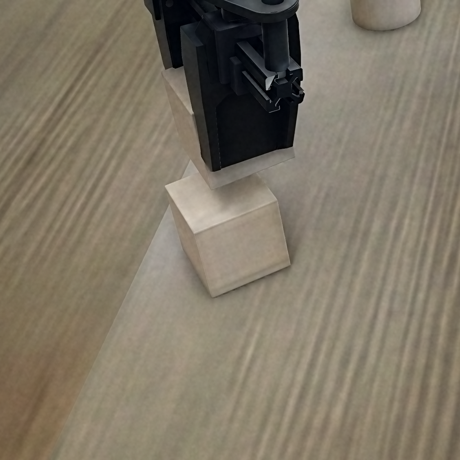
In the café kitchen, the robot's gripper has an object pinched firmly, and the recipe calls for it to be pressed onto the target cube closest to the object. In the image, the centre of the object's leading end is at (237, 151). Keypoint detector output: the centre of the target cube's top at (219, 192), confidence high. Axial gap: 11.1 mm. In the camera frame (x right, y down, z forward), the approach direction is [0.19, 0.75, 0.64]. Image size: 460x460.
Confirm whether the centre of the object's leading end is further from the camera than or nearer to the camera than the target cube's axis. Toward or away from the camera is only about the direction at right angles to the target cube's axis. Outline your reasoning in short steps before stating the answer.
Leading end at (237, 151), target cube at (219, 192)
Gap along the axis ≈ 11.1 mm
Pushed straight on, it lands at (243, 178)
Its miss has a component of 7.4 px further from the camera
Scale that way ≈ 1.89 px/mm
Offset = 7.4 / 1.89 = 3.9 mm
Answer: Further
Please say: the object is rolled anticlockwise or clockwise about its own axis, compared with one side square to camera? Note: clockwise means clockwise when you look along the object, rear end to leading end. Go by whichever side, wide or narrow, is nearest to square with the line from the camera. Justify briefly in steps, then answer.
Across its leading end, its midline runs from (195, 167) to (278, 135)
Square to the camera, that would run from (193, 161) to (281, 140)
So it's rolled about 14° anticlockwise
Answer: Anticlockwise
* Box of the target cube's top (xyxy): [163, 153, 278, 233]
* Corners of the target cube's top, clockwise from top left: (163, 185), (243, 153), (278, 199), (193, 233)
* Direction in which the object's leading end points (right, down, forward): [0.19, 0.75, 0.63]
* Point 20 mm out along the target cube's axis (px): (206, 141)
